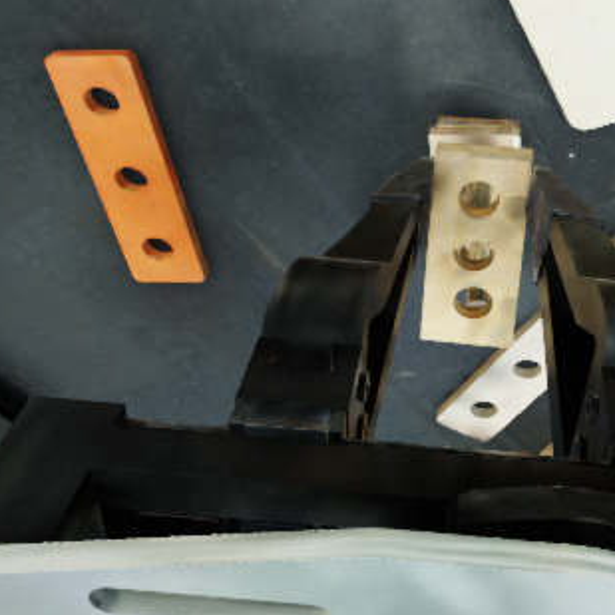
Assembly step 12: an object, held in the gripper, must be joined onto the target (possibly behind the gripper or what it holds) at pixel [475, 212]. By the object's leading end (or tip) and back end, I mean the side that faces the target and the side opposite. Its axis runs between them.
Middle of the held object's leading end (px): (473, 244)
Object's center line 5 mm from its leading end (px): (473, 254)
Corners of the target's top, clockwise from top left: (427, 135), (514, 134), (517, 280), (441, 280)
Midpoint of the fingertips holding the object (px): (481, 182)
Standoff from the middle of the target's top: 28.7 mm
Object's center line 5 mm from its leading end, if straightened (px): (473, 256)
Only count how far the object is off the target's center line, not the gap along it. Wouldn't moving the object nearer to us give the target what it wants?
No
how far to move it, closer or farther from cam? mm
farther, 14.1 mm
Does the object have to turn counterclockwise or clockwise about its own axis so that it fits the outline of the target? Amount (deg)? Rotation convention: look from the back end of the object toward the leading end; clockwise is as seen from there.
6 degrees counterclockwise
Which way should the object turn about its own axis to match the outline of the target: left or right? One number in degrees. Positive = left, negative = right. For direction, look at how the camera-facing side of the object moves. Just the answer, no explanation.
6
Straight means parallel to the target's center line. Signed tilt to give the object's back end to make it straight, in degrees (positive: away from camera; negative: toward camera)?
+8°
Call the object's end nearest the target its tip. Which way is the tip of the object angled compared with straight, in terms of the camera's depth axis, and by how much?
Away from the camera, 8°
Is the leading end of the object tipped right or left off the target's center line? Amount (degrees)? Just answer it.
0 degrees
